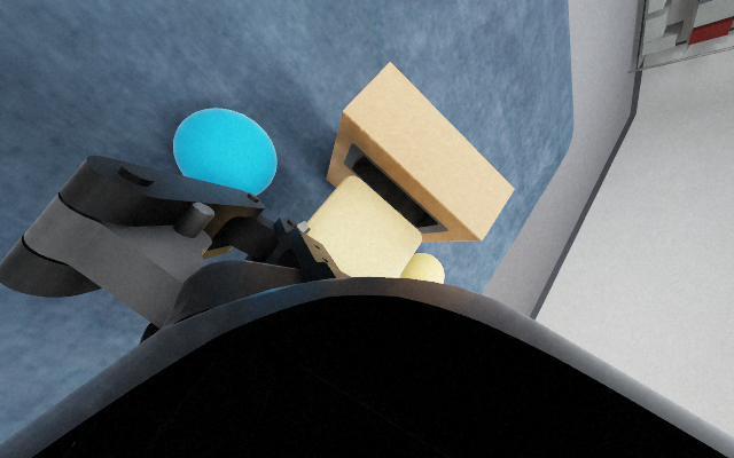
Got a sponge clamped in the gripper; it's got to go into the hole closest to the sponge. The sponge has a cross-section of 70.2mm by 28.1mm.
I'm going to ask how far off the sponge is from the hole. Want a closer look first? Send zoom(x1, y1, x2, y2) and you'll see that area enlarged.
zoom(300, 110, 480, 290)
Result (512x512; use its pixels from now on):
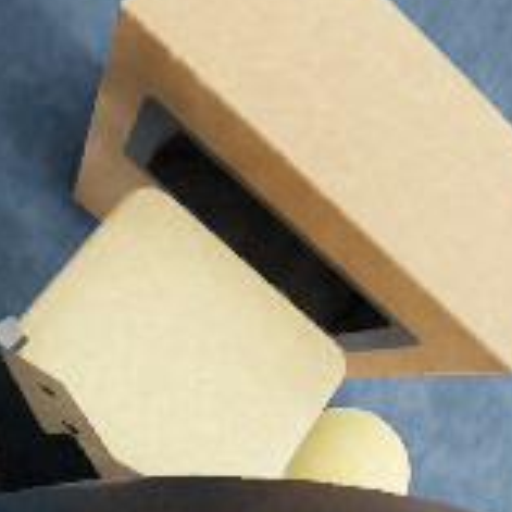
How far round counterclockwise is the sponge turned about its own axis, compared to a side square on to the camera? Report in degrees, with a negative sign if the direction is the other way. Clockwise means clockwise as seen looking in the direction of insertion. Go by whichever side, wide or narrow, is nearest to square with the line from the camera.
-11
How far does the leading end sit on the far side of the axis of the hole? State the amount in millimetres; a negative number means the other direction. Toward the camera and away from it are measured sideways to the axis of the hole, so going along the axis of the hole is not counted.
0
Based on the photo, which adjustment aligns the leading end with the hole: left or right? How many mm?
0 mm
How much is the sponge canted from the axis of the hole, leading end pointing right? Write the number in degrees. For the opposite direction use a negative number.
-1
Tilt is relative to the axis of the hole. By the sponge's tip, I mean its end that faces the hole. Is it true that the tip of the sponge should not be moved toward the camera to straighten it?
No
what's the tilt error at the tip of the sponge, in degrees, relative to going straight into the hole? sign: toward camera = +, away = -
-2°
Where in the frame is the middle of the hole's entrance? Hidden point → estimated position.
(262, 242)
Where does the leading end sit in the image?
(236, 278)
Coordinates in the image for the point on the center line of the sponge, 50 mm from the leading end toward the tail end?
(119, 432)
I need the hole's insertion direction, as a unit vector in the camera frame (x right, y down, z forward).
[0.60, -0.77, 0.21]
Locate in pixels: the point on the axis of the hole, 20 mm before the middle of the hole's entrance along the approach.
(218, 298)
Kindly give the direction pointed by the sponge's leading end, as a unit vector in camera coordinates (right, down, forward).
[0.59, -0.77, 0.24]
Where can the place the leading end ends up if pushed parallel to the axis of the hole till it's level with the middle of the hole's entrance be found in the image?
(263, 243)
